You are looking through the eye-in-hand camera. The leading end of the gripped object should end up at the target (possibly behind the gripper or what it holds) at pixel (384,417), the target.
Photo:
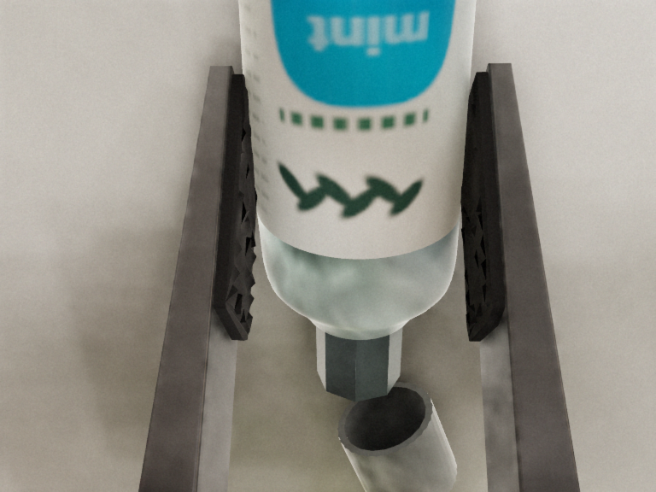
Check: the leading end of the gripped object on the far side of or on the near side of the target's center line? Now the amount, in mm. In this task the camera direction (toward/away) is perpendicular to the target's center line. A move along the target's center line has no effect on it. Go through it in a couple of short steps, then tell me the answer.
Leading end at (358, 373), target at (384, 417)
Gap along the axis ≈ 14.9 mm
Pushed straight in, it lands at (378, 417)
Its miss has a component of 2.2 px to the far side
Scale that way ≈ 2.74 px/mm
Offset = 2.2 / 2.74 = 0.8 mm
Answer: Far side, 0.8 mm
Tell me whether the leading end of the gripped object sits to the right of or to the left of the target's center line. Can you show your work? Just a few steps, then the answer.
Leading end at (358, 373), target at (384, 417)
Gap along the axis ≈ 14.9 mm
Pushed straight in, it lands at (378, 417)
Its miss has a component of 5.7 px left
Scale that way ≈ 4.04 px/mm
Offset = 5.7 / 4.04 = 1.4 mm
Answer: Left
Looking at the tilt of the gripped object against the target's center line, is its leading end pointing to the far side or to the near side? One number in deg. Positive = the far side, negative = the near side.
6
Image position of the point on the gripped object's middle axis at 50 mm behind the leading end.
(358, 182)
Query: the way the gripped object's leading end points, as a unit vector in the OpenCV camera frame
[0.02, 0.86, 0.50]
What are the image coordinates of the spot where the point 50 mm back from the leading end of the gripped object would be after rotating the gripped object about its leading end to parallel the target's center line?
(277, 193)
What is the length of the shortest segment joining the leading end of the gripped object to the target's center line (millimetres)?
1.6 mm
